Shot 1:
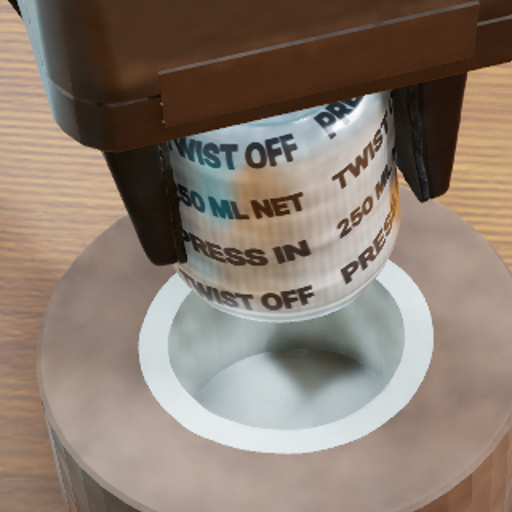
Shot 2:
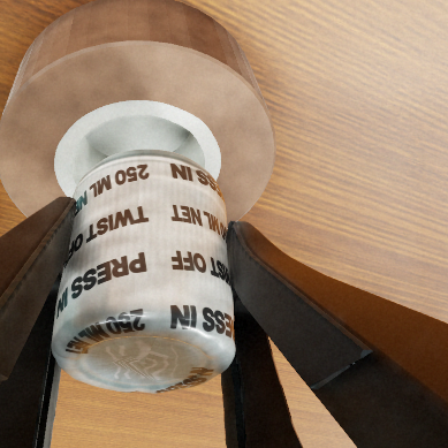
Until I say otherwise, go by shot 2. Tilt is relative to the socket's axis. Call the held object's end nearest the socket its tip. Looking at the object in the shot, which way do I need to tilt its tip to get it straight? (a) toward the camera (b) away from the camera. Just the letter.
b
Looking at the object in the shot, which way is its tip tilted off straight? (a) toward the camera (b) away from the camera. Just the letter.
a
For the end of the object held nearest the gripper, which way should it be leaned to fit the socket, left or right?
right
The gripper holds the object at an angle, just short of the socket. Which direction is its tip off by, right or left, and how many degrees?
Right, 3 degrees
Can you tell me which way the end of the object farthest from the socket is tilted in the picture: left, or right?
Left
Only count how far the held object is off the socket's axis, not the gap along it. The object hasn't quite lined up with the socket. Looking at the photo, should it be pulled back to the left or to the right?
It should be pulled back to the left.
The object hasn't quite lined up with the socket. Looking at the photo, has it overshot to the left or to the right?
It has overshot to the right.
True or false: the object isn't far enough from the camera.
True
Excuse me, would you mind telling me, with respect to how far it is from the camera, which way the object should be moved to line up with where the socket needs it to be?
Farther from the camera
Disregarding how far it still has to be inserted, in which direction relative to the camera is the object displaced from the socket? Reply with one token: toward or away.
toward
